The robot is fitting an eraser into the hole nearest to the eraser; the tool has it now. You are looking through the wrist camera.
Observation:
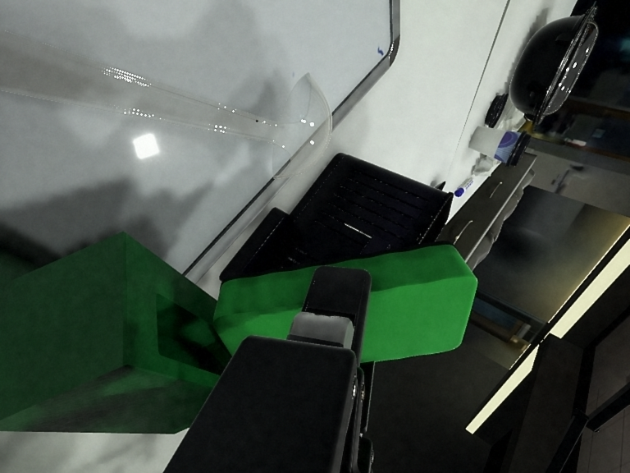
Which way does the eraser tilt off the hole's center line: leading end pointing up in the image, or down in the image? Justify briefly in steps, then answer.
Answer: Leading end at (232, 333)
50 mm back along its center line: (341, 316)
If it were straight, that would be at (333, 289)
The difference has a component of 27.7 px down in the image
At about 2.26 px/mm, that's 27.7 / 2.26 = 12.3 mm
Its back end leans asin(12.3 / 50) = 14° that way, so its leading end points up in the image
=> up
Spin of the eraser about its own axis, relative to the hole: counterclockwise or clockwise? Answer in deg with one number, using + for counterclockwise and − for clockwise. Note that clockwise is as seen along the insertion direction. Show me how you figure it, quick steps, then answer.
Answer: Across its leading end, its midline runs from (230, 355) to (235, 314)
Matched to the hole, that would run from (232, 357) to (233, 312)
So it's rolled about 15° clockwise
=> -15
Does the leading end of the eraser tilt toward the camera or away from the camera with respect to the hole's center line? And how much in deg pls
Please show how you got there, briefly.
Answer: If it were straight, the eraser would be seen about 71° from end-on
It's seen about 71° from end-on
Its back end leans 71 - 71 = 0°
=> 0 deg
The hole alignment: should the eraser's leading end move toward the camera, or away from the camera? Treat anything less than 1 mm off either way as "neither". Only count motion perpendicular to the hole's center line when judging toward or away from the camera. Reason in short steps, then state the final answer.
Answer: Leading end at (232, 333), hole at (202, 342)
Gap along the axis ≈ 5.9 mm
Pushed straight in, it lands at (221, 339)
Its miss has a component of 18.8 px away from the camera
Scale that way ≈ 0.97 px/mm
Offset = 18.8 / 0.97 = 19.4 mm
=> toward
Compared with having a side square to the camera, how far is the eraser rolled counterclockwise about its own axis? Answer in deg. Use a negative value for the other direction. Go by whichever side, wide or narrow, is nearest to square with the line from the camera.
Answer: -34
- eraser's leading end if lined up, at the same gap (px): (215, 336)
